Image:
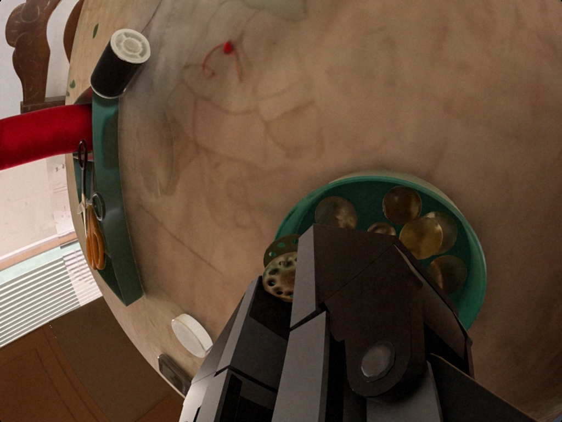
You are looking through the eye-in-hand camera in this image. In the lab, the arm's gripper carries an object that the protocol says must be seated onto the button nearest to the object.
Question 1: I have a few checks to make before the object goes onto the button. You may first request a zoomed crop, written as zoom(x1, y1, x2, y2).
zoom(230, 160, 400, 330)
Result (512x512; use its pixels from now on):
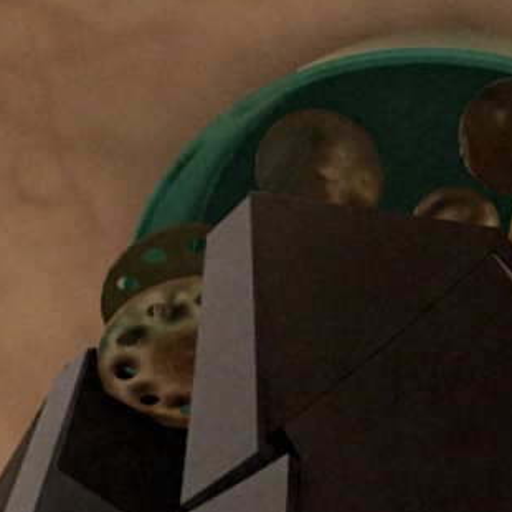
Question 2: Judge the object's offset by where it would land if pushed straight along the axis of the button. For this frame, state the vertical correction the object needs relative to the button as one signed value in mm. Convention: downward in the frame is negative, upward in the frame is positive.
+9.1 mm
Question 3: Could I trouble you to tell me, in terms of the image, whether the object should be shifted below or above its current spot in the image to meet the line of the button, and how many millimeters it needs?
Above, 9.1 mm
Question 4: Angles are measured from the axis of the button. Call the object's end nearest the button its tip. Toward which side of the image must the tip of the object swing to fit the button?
Right
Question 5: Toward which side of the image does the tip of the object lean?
Left
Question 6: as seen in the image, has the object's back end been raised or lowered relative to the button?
it's been lowered.
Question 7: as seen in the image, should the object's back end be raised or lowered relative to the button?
it should be raised.
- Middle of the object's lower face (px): (189, 298)
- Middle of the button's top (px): (315, 177)
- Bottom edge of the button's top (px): (310, 239)
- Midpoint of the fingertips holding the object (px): (236, 373)
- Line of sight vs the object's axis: 37.6°
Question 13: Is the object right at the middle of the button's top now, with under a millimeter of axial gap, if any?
No
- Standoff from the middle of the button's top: 21.7 mm
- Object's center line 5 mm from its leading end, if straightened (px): (169, 318)
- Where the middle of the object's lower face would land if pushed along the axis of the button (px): (259, 230)
